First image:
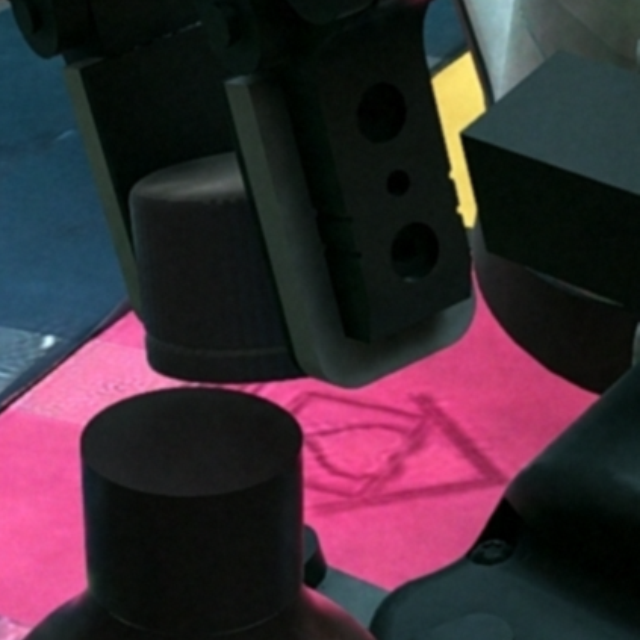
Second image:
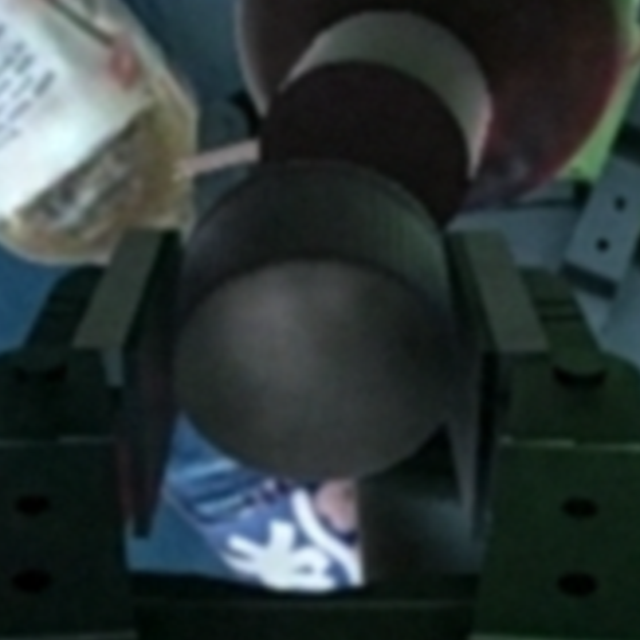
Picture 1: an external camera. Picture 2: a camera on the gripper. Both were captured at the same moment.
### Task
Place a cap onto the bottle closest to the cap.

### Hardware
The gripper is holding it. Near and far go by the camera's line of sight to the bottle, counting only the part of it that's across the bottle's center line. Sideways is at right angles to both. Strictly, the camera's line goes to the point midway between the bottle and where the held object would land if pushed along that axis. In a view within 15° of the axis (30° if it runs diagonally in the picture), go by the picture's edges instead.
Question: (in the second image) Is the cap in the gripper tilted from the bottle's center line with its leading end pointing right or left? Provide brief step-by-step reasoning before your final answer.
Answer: Leading end at (314, 273)
20 mm back along its center line: (313, 366)
If it were straight, that would be at (269, 358)
The difference has a component of 42.9 px right
At about 9.02 px/mm, that's 42.9 / 9.02 = 4.8 mm
Its rear end leans asin(4.8 / 20) = 14° that way, so its leading end points left
=> Left
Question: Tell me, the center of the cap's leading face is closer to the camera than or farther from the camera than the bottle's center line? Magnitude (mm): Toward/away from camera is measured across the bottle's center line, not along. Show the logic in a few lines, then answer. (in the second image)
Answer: The second image: leading end at (314, 273), bottle at (362, 162)
The first image: leading end at (281, 351), bottle at (191, 438)
Let g be the gap along the axis, d the offset away from the second image's camera, and s the offset to the right in the second image
s ≈ 1.2 mm
In the second image it looks 15.1 mm out along the axis: 0.46 g + 0.89 d - 0.01 s = 15.1
In the first image it looks 10.3 mm out along the axis: 0.87 g + 0.05 d + 0.49 s = 10.3
Solving: g = 10.5 mm, d = 11.6 mm
=> Farther, 11.6 mm
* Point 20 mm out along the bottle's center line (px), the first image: (186, 293)
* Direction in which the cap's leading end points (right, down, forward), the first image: [0.14, 0.96, 0.26]
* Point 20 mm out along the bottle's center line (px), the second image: (324, 233)
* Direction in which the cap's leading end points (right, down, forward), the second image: [-0.01, -0.35, 0.94]
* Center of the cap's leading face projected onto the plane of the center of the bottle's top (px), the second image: (334, 234)
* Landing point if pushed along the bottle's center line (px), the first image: (282, 425)
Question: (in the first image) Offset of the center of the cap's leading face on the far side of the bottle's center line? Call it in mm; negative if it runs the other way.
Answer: 2.6
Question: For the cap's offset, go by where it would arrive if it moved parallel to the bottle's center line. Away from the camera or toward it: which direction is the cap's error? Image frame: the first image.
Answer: Away from the camera.
